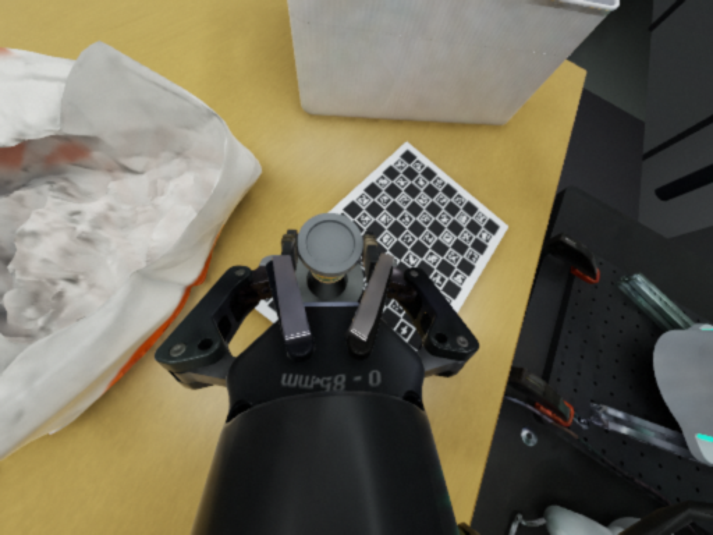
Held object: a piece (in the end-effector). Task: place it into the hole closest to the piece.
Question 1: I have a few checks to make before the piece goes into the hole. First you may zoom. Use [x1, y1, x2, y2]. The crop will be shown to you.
[270, 180, 410, 320]
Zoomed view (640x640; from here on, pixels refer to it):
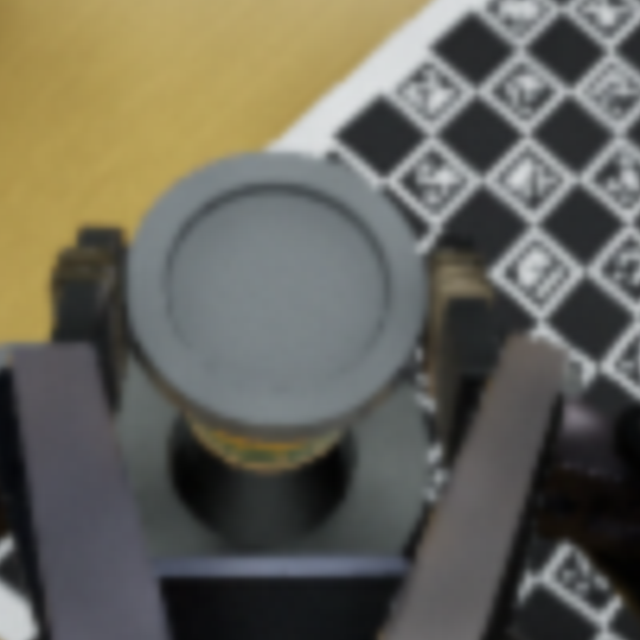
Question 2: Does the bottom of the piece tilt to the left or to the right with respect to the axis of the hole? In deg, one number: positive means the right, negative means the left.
1
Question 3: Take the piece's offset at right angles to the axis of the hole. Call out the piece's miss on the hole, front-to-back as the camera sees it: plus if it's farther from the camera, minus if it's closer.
+13.1 mm
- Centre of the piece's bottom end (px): (269, 389)
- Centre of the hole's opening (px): (263, 452)
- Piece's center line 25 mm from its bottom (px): (272, 349)
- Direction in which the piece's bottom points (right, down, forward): [-0.14, 0.30, 0.94]
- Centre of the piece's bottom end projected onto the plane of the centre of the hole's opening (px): (268, 392)
